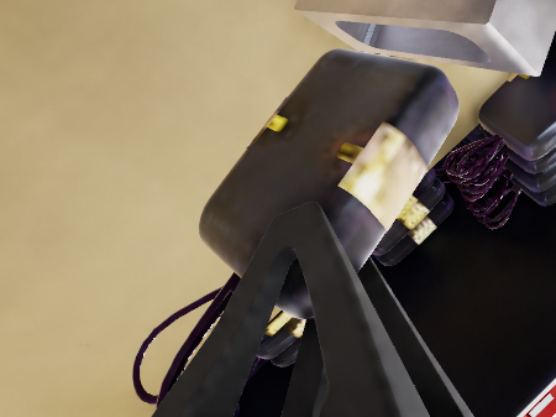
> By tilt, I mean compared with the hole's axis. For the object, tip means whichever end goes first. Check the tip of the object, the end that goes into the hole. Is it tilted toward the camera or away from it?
Away from it

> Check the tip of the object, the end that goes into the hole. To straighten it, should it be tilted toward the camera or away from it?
Toward the camera

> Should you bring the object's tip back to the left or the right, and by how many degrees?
The left, 14°
